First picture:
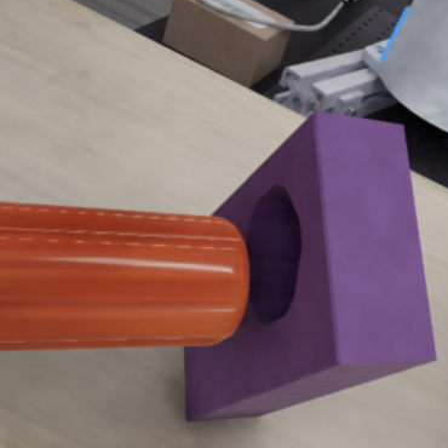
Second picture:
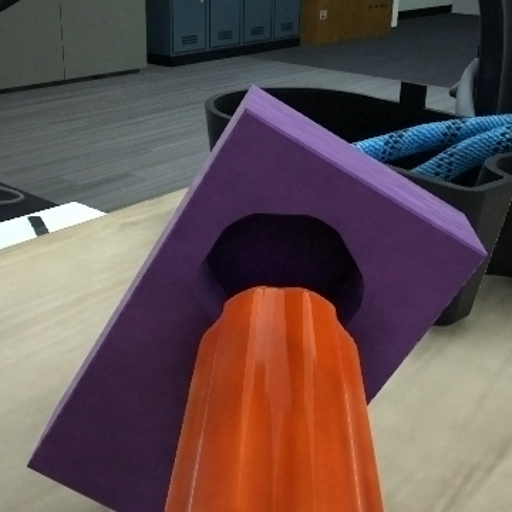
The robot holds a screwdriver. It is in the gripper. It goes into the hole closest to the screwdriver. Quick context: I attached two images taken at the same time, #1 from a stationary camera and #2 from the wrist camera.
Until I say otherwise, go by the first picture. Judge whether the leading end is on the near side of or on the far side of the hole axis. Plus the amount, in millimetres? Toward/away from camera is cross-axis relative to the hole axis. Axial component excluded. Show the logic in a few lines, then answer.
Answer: The first picture: leading end at (232, 281), hole at (270, 254)
The second picture: leading end at (278, 343), hole at (279, 288)
Let g be the gap along the axis, d the offset away from the first picture's camera, and s the offset downward in the first picture
s ≈ 6.4 mm
In the first picture it looks 8.4 mm out along the axis: 0.92 g + 0.39 d - 0.01 s = 8.4
In the second picture it looks 0.2 mm across the axis (right is positive): -0.73 d + 0.69 s = 0.2
Solving: g = 6.8 mm, d = 5.8 mm
Answer: 5.8 mm to the far side
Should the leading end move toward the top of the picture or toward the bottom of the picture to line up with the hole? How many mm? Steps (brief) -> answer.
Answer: Leading end at (232, 281), hole at (270, 254)
Gap along the axis ≈ 6.7 mm
Pushed straight in, it lands at (259, 281)
Its miss has a component of 27.4 px toward the bottom of the picture
Scale that way ≈ 4.28 px/mm
Offset = 27.4 / 4.28 = 6.4 mm
Answer: 6.4 mm up
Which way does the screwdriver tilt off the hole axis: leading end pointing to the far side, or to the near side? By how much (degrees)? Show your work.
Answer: If it were straight, the screwdriver would be seen about 69° from end-on
It's seen about 69° from end-on
Its rear end leans 69 - 69 = 0°
Answer: 0°
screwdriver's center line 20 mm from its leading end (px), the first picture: (145, 279)
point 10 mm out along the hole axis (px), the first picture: (229, 252)
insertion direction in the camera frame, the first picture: [0.84, 0.08, 0.53]
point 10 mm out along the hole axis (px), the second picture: (278, 311)
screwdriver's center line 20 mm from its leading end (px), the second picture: (276, 403)
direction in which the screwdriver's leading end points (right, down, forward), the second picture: [0.04, -0.36, 0.93]
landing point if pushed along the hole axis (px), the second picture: (278, 327)
